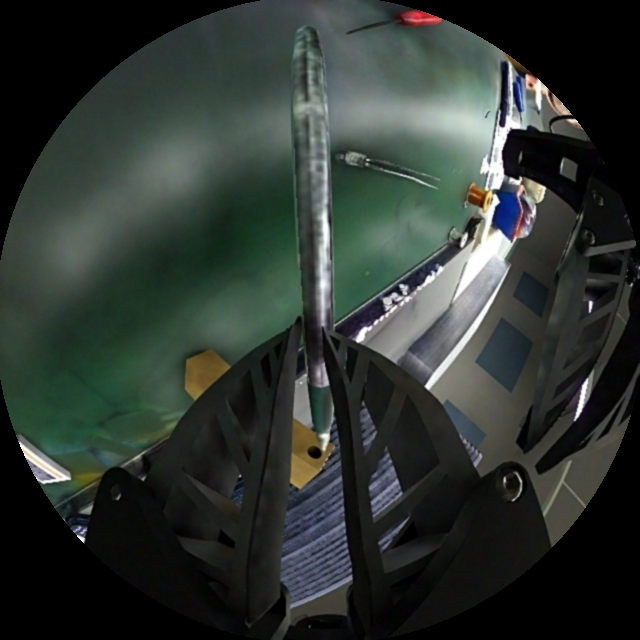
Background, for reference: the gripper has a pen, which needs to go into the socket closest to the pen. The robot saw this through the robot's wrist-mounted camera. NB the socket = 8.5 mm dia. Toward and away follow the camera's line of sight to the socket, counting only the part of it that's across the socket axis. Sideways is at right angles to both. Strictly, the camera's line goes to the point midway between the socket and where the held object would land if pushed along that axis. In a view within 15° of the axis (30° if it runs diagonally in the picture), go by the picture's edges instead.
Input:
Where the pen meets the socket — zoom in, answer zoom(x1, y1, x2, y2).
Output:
zoom(290, 390, 390, 490)
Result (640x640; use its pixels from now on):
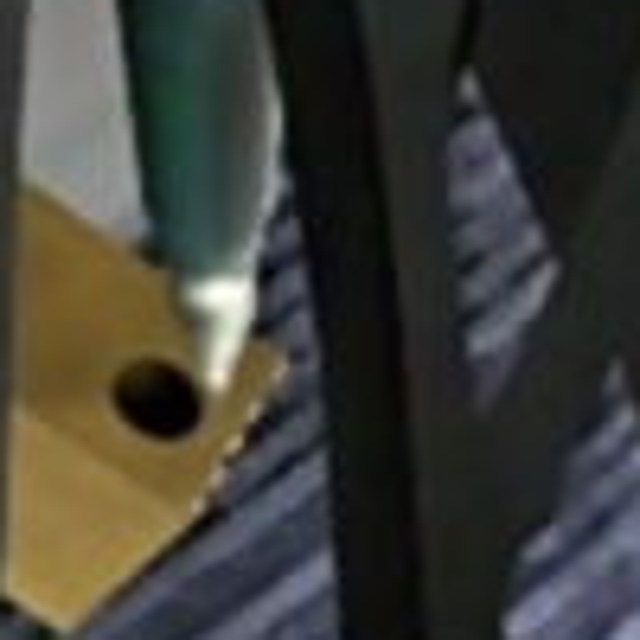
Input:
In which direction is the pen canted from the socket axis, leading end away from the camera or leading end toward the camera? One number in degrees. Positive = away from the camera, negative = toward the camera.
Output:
15
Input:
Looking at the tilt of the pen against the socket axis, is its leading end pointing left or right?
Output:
Right
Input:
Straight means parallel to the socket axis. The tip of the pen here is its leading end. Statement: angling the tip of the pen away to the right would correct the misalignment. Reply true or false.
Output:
false
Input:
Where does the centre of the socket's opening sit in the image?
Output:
[157, 399]
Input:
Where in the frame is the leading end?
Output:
[217, 394]
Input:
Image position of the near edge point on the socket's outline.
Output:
[130, 427]
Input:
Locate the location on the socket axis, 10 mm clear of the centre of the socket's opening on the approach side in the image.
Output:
[205, 343]
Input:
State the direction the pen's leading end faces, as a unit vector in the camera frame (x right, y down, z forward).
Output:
[0.04, 0.90, 0.43]
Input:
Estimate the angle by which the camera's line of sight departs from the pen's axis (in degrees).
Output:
31°
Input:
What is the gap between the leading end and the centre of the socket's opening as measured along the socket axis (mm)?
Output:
3 mm
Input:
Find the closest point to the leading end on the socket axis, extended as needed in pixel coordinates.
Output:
[172, 382]
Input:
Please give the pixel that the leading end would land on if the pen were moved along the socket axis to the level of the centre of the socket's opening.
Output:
[202, 410]
